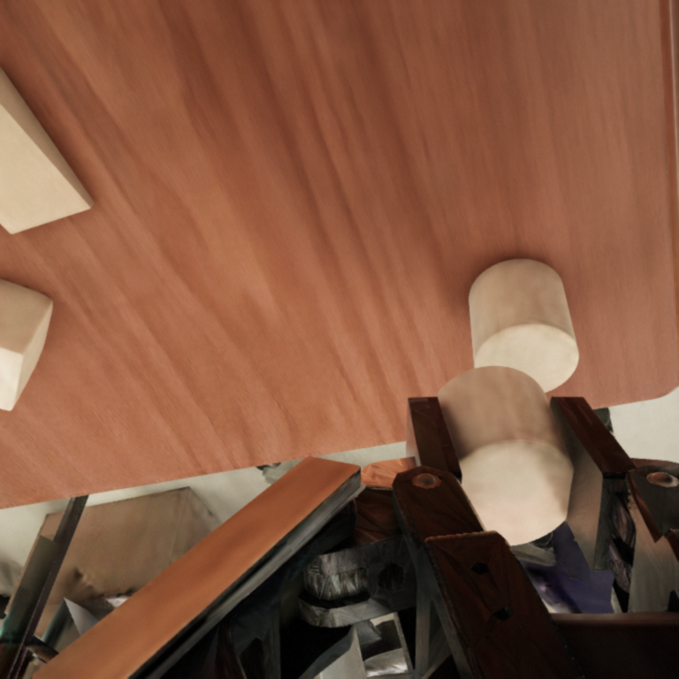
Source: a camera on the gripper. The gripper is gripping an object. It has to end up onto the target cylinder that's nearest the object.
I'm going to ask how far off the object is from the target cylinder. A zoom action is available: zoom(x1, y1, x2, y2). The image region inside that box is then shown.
zoom(309, 190, 679, 560)
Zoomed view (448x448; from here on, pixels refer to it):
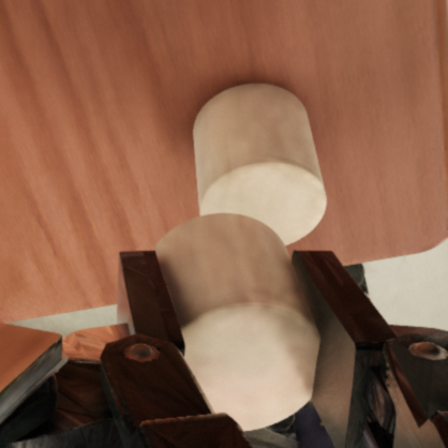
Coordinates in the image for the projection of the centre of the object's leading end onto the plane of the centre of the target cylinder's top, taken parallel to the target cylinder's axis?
(205, 175)
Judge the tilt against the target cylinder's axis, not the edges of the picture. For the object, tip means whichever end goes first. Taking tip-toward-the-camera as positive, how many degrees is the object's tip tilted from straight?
-12.6 degrees
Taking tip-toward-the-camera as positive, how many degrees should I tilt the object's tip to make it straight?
12.6 degrees
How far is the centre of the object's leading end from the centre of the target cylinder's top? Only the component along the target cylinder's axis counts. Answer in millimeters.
29 mm
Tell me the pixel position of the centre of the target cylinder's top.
(262, 209)
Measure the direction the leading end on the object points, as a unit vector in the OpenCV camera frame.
[0.01, -0.48, 0.87]
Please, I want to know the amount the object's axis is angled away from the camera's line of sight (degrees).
36.4
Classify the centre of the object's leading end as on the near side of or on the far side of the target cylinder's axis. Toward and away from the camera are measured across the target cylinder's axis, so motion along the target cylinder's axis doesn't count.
Near side
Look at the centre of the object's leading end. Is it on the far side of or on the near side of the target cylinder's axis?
Near side
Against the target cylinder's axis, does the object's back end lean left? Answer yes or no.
No
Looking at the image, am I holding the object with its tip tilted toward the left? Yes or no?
Yes
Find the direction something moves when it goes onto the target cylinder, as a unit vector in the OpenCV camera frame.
[0.07, -0.68, 0.73]
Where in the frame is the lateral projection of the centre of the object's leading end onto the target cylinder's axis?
(279, 308)
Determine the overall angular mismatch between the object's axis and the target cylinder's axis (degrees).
14.1
